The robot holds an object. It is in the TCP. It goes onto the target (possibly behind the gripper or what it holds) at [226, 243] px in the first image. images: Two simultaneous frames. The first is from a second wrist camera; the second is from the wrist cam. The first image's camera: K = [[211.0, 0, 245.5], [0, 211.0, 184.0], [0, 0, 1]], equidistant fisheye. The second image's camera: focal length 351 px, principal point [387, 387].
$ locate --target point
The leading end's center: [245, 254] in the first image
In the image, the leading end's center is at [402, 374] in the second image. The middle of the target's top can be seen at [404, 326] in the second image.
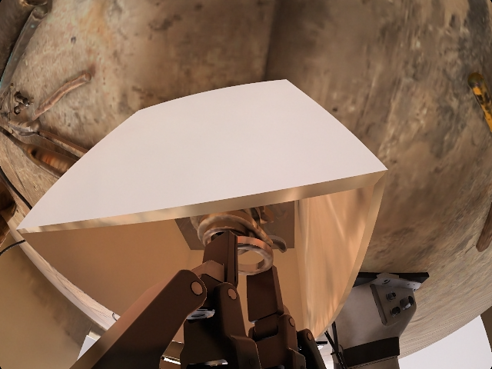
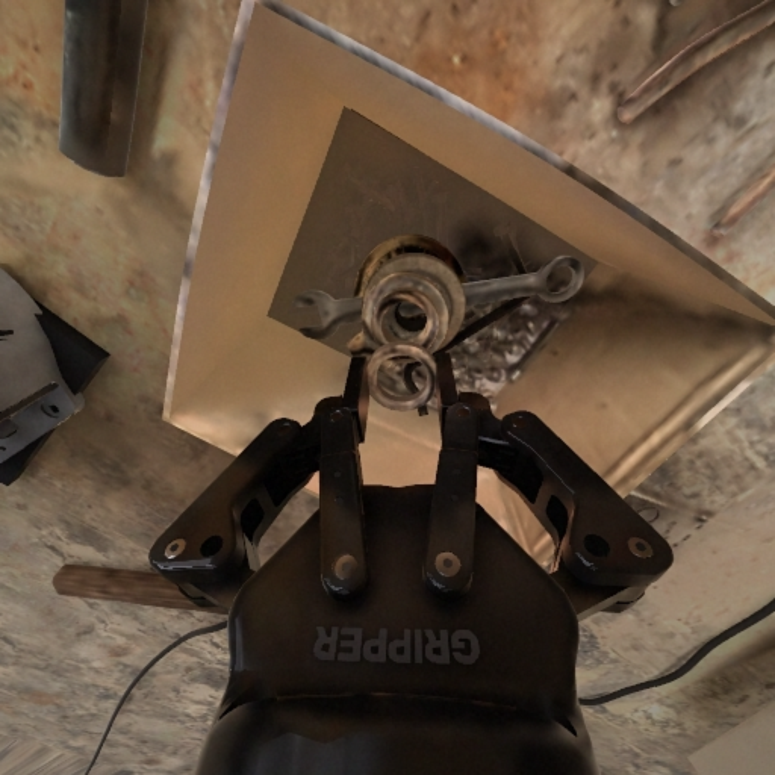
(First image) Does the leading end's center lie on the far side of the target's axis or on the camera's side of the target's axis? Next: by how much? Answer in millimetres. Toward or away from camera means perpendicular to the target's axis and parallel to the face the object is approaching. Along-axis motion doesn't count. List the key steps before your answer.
The first image: leading end at [245, 254], target at [226, 243]
The second image: leading end at [402, 374], target at [404, 326]
Let g be the gap along the axis, d the offset away from the first image's camera, and s the offset to the right in the first image
s ≈ 14.0 mm
In the first image it looks 4.2 mm out along the axis: 0.79 g + 0.61 d - 0.03 s = 4.2
In the second image it looks 23.5 mm out along the axis: 0.34 g - 0.67 d + 0.66 s = 23.5
Solving: g = 16.0 mm, d = -13.2 mm
=> 13.2 mm to the camera's side
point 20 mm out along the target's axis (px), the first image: [221, 266]
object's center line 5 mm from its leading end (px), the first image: [244, 260]
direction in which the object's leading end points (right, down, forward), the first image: [0.10, -0.58, 0.80]
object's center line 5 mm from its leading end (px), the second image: [401, 379]
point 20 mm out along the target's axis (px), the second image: [403, 341]
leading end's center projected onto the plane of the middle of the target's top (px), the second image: [402, 360]
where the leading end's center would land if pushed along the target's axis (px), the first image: [247, 235]
